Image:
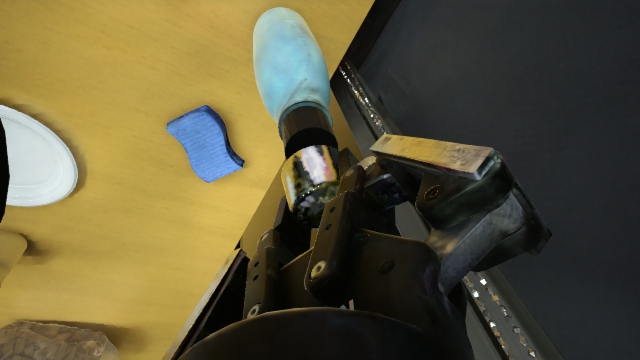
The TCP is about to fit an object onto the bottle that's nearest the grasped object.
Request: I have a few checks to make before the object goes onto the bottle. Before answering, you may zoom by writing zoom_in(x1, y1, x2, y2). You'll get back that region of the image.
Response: zoom_in(240, 110, 360, 230)
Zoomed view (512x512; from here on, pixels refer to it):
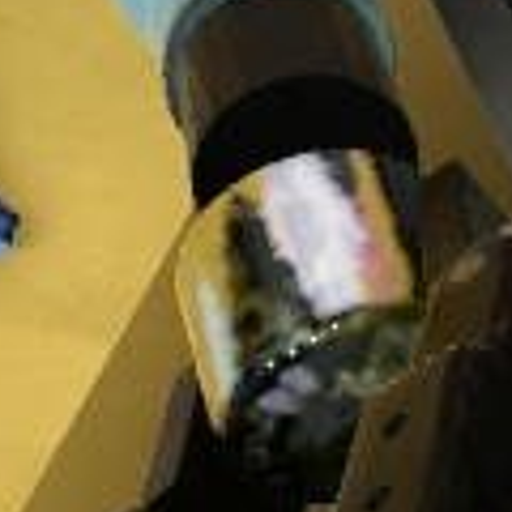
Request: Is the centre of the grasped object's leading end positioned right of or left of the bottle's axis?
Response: left
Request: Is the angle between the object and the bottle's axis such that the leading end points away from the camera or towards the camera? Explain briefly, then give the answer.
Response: If it were straight, the object would be seen about 38° from end-on
It's seen about 47° from end-on
Its tail end leans 47 - 38 = 9° away from the camera, so its leading end points towards the camera
Answer: towards
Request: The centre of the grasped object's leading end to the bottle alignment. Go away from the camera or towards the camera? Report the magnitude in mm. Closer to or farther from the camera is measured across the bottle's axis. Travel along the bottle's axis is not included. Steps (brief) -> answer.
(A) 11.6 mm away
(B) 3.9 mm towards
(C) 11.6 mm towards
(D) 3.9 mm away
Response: Leading end at (314, 257), bottle at (306, 175)
Gap along the axis ≈ 14.1 mm
Pushed straight on, it lands at (299, 200)
Its miss has a component of 21.7 px away from the camera
Scale that way ≈ 5.62 px/mm
Offset = 21.7 / 5.62 = 3.9 mm
Answer: B
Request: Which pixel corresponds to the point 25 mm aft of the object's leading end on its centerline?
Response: (362, 393)
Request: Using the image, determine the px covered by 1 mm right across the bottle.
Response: 6.9
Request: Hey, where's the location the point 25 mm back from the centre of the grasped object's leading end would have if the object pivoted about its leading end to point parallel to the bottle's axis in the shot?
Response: (344, 378)
